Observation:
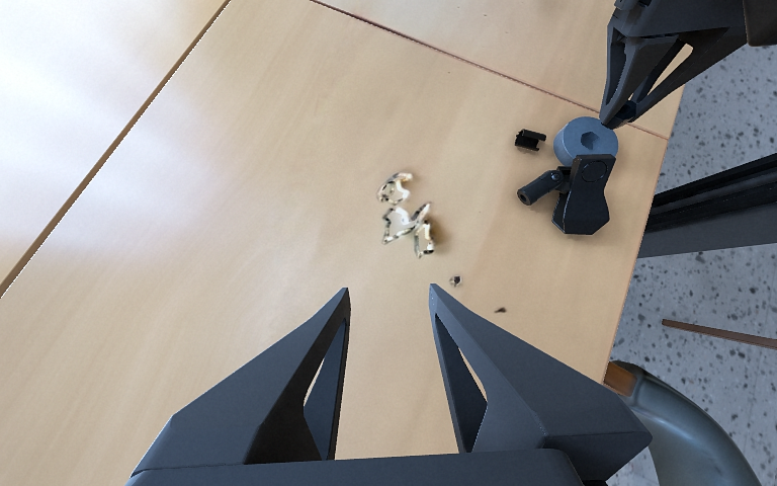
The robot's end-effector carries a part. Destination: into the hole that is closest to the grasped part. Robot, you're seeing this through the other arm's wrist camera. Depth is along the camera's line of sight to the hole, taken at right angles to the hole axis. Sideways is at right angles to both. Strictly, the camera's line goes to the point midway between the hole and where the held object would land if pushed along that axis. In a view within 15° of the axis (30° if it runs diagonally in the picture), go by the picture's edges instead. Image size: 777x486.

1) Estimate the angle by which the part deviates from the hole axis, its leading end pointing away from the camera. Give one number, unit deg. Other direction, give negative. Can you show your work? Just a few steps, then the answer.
Leading end at (612, 120)
10 mm back along its center line: (620, 113)
If it were straight, that would be at (622, 112)
The difference has a component of 2.1 px nearer to the camera
At about 0.91 px/mm, that's 2.1 / 0.91 = 2.3 mm
Its rear end leans asin(2.3 / 10) = 13° that way, so its leading end points further from the camera
=> 13
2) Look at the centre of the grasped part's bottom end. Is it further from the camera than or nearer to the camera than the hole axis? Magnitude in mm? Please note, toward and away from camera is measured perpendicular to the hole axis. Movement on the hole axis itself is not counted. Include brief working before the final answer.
Leading end at (612, 120), hole at (590, 140)
Gap along the axis ≈ 30.9 mm
Pushed straight in, it lands at (586, 139)
Its miss has a component of 2.4 px nearer to the camera
Scale that way ≈ 0.78 px/mm
Offset = 2.4 / 0.78 = 3.1 mm
=> 3.1 mm nearer
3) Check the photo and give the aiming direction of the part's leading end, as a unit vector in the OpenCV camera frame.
[0.24, 0.12, 0.96]
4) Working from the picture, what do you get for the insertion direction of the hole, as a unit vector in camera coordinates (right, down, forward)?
[0.00, 0.19, 0.98]
